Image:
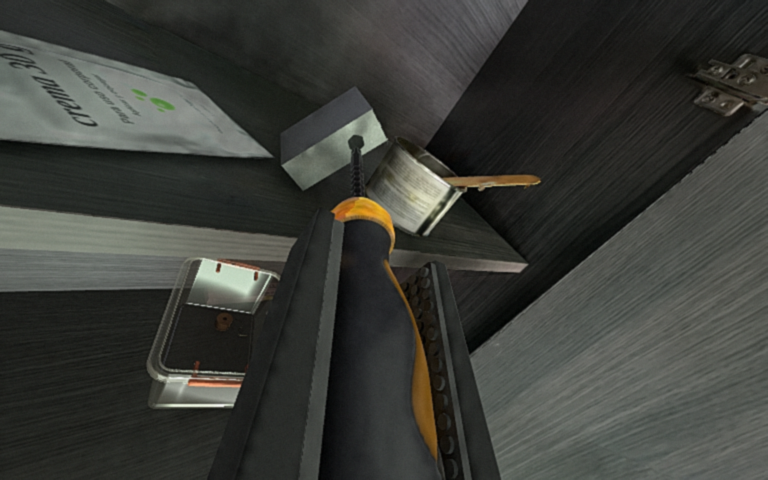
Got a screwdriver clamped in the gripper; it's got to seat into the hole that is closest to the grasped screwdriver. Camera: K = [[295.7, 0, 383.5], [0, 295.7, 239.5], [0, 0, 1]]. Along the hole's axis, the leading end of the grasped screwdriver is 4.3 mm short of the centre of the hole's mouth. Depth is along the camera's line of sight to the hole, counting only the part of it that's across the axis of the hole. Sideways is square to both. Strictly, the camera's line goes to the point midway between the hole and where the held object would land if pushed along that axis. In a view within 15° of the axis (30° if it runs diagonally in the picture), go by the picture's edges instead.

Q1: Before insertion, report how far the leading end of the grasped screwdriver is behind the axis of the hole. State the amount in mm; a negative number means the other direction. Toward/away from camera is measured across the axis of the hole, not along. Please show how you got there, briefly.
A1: Leading end at (356, 147), hole at (356, 143)
Gap along the axis ≈ 4.3 mm
Pushed straight in, it lands at (354, 144)
Its miss has a component of 0.6 px away from the viewer
Scale that way ≈ 1.69 px/mm
Offset = 0.6 / 1.69 = 0.4 mm
Answer: 0.4

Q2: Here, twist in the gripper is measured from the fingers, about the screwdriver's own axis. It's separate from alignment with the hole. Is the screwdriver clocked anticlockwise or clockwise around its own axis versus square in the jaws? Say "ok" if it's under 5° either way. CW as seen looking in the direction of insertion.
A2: clockwise

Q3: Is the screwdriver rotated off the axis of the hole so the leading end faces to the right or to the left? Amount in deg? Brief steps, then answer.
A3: Leading end at (356, 147)
50 mm back along its center line: (357, 197)
If it were straight, that would be at (378, 194)
The difference has a component of 19.6 px to the left
At about 2.31 px/mm, that's 19.6 / 2.31 = 8.5 mm
Its back end leans asin(8.5 / 50) = 10° that way, so its leading end points to the right
Answer: 10° right

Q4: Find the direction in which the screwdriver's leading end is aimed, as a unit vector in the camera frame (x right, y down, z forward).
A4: [-0.08, -0.66, 0.74]

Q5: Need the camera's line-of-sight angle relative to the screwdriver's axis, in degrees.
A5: 24

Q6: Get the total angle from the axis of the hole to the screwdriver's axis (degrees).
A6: 10
